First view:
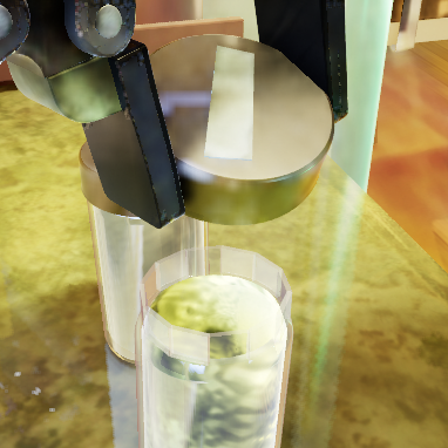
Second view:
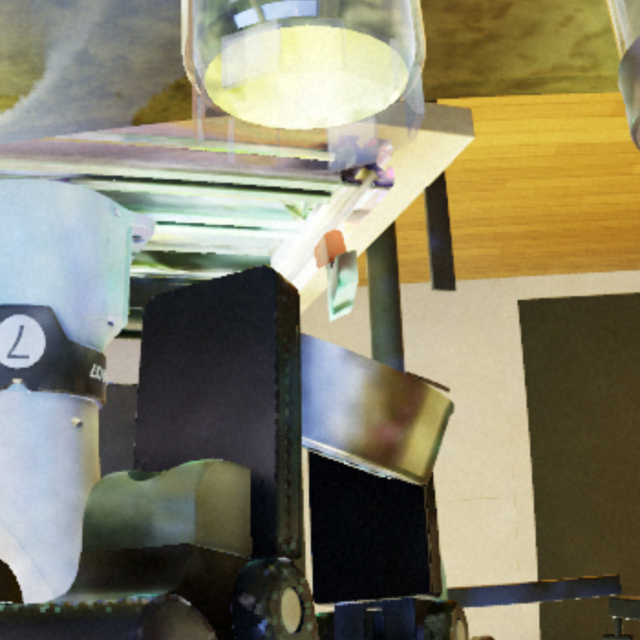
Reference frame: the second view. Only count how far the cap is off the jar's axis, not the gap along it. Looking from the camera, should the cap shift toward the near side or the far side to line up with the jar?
Near side
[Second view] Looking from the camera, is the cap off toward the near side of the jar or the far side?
Far side
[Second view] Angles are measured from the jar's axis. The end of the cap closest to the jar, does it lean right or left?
It leans right.
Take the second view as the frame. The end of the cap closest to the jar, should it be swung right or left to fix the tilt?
It should be swung left.
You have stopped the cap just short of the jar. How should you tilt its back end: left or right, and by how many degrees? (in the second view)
Right, 22°
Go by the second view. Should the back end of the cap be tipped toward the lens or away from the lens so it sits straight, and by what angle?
Toward the lens, 4°
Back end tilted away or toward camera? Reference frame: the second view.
away
